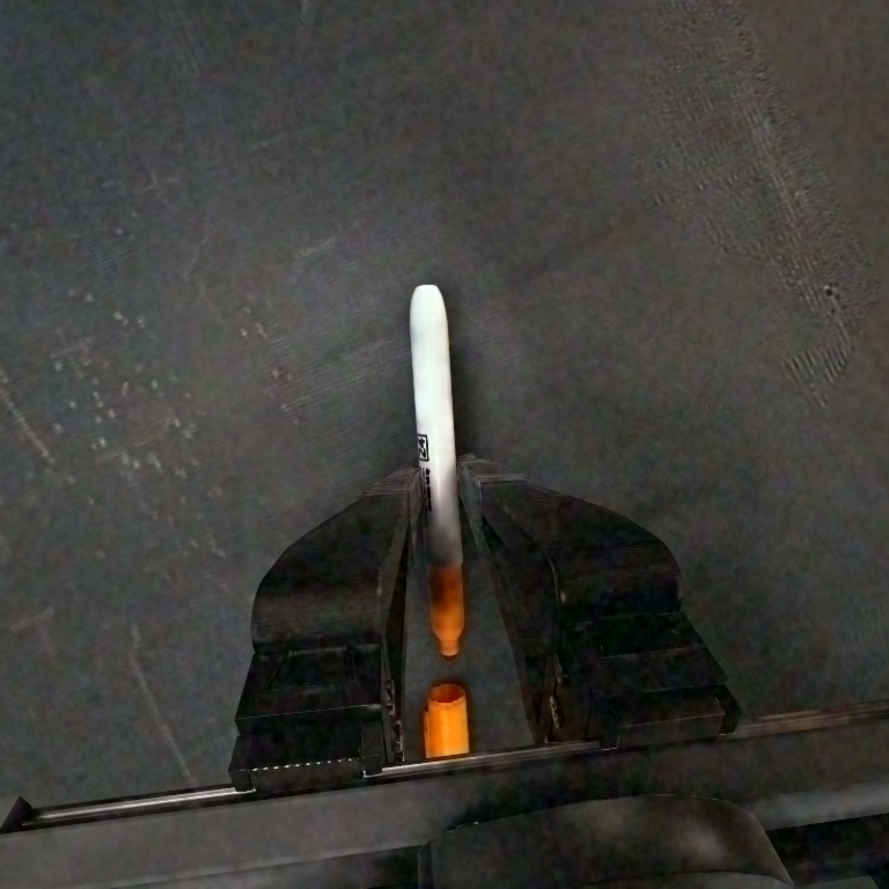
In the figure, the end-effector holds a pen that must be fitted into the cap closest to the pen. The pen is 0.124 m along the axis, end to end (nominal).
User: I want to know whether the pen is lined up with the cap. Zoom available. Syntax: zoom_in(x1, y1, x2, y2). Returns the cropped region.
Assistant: zoom_in(380, 570, 540, 730)
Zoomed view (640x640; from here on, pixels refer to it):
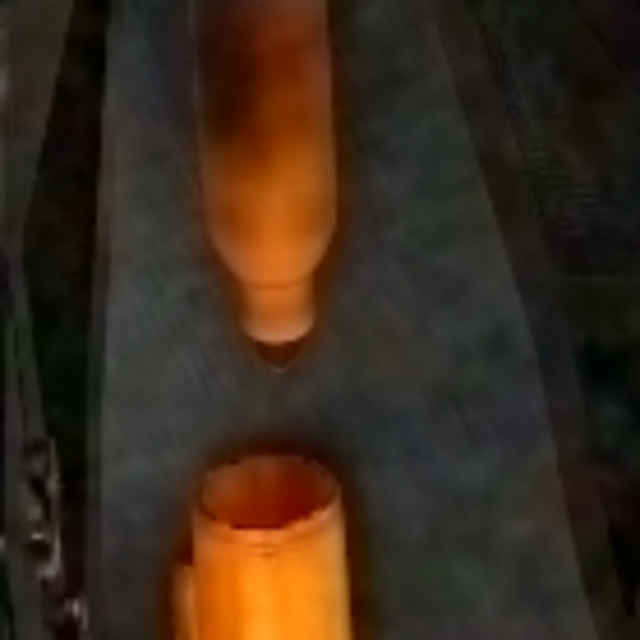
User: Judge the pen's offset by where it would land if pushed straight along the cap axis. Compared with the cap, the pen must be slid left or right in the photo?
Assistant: Left
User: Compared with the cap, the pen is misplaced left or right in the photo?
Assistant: Right
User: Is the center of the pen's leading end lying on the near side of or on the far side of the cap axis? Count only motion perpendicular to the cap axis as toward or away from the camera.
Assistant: near side
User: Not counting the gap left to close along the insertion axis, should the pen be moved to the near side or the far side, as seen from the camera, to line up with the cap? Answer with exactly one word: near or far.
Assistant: far
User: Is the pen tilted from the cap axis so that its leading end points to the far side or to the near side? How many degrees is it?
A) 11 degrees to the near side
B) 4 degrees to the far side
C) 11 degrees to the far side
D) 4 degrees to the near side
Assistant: C
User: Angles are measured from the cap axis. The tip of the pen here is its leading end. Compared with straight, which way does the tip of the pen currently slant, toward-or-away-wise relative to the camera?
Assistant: Away from the camera
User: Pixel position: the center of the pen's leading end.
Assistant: (281, 368)
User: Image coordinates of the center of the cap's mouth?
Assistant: (265, 491)
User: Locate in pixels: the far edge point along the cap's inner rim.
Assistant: (264, 458)
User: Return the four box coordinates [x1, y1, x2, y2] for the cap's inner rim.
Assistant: [202, 458, 329, 526]
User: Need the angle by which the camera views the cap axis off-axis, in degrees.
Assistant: 62 degrees
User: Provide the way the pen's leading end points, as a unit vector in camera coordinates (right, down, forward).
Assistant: [0.06, 0.98, 0.19]
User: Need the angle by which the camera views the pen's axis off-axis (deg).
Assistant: 54 degrees
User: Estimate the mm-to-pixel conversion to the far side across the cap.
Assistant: 6.0
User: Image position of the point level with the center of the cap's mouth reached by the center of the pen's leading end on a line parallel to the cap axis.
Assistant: (289, 507)
